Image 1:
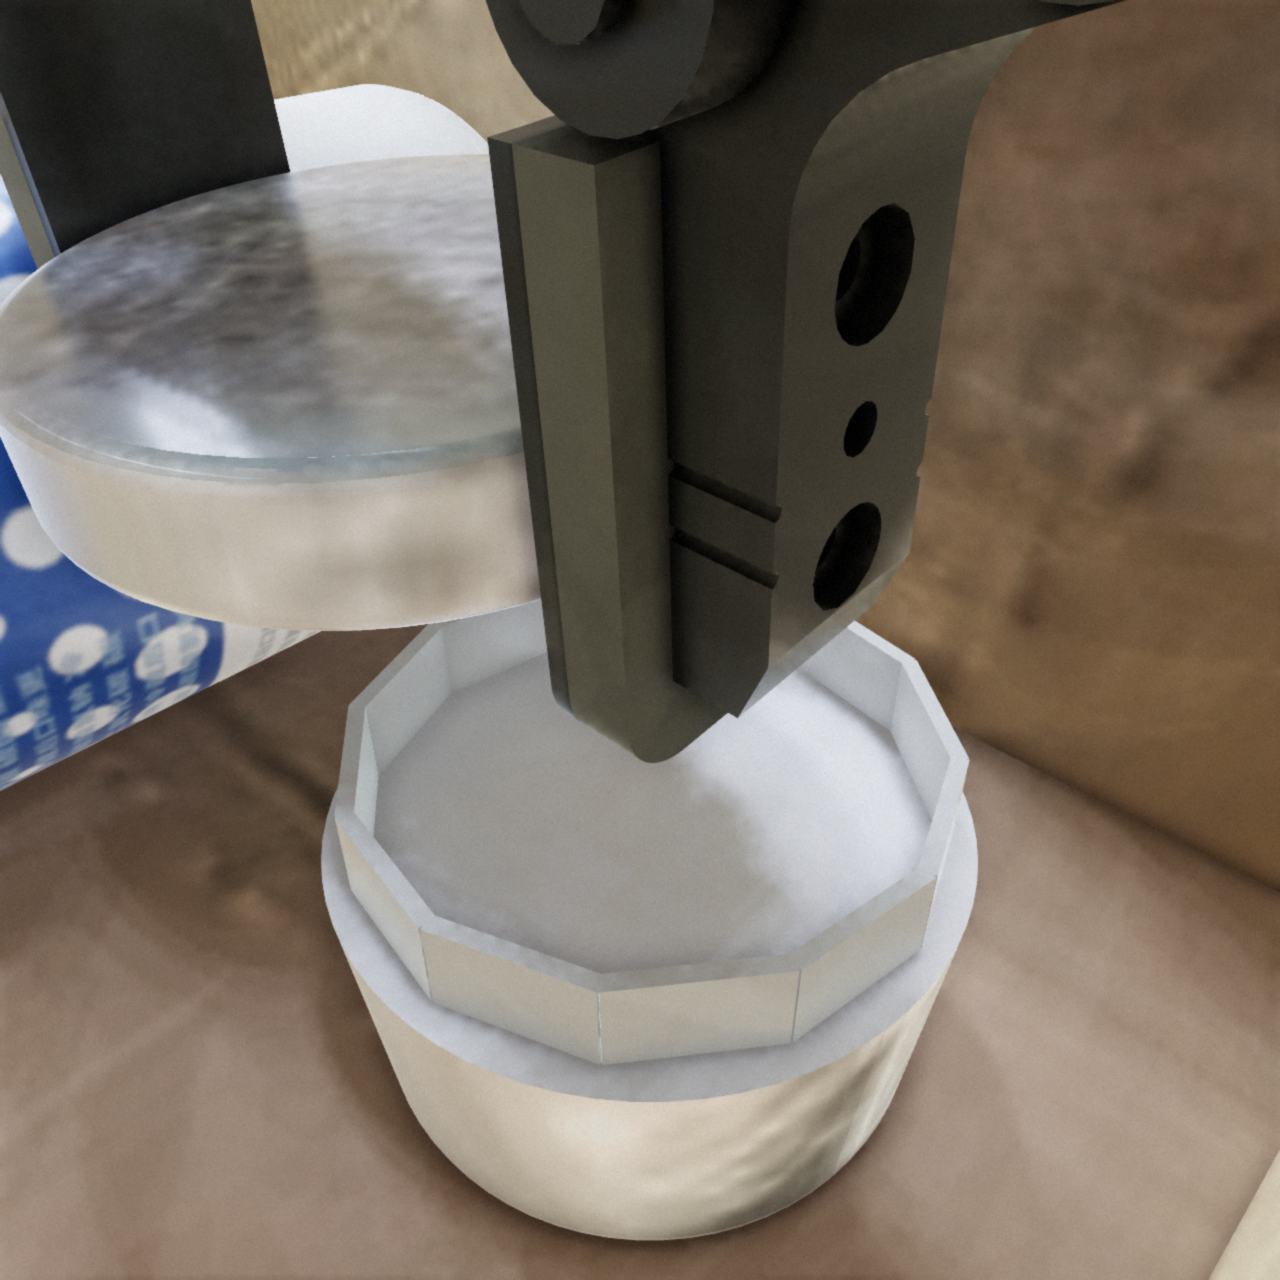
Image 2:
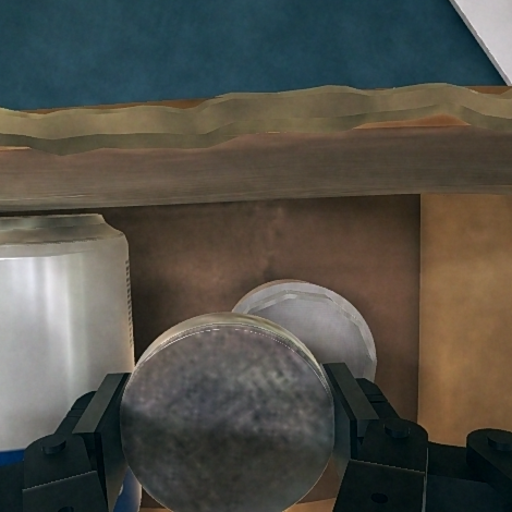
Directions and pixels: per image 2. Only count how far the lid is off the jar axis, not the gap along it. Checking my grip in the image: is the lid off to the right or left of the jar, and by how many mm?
Left, 22.6 mm
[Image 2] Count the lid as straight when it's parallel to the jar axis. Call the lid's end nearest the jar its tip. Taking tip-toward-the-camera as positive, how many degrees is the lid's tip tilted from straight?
4 degrees
